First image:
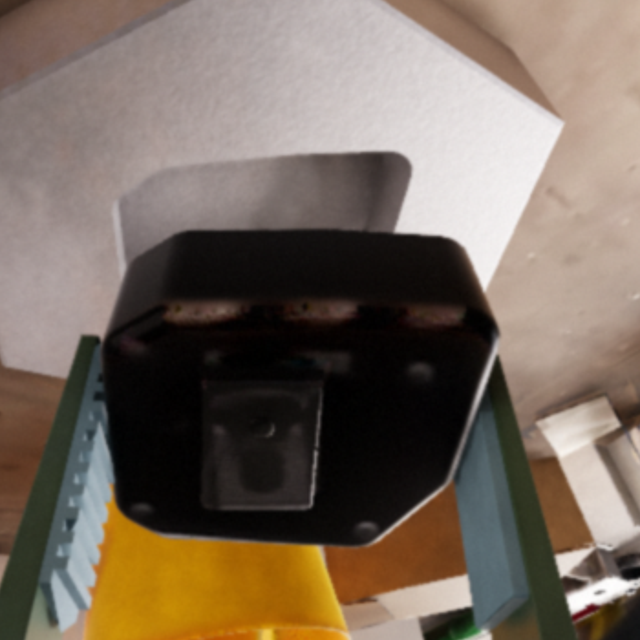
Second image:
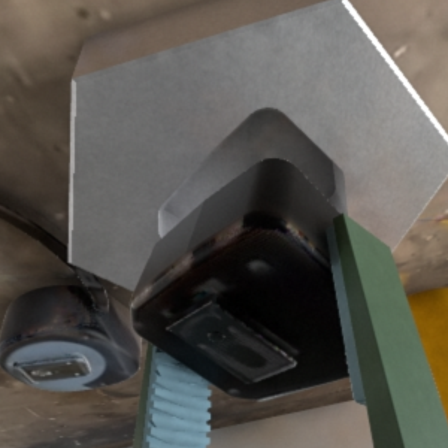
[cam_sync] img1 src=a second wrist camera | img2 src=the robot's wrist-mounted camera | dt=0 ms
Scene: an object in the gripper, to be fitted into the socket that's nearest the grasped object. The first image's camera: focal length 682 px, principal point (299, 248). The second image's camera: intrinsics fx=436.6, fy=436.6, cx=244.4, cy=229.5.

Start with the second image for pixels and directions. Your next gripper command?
Tilt the object's back end 16 degrees right and 5 degrees away from the camera, pivoting on its leading end. Shift the object 2.0 mm right and 5.6 mm away from the camera. Then push it straight in.
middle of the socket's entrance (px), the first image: (259, 256)
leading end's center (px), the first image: (287, 348)
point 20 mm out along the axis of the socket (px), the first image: (270, 314)
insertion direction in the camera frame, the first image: [-0.17, -0.73, 0.67]
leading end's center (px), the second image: (264, 267)
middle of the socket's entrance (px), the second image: (258, 212)
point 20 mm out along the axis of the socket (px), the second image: (265, 246)
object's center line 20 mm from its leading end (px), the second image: (256, 313)
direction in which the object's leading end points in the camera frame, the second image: [0.16, -0.67, 0.73]
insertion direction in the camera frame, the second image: [-0.12, -0.69, 0.71]
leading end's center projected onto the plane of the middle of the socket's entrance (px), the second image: (251, 203)
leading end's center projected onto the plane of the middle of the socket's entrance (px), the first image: (266, 241)
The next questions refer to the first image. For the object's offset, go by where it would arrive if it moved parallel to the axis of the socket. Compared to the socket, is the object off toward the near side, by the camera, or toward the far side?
Toward the near side, 5.4 mm.
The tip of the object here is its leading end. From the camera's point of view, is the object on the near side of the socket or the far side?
The near side.
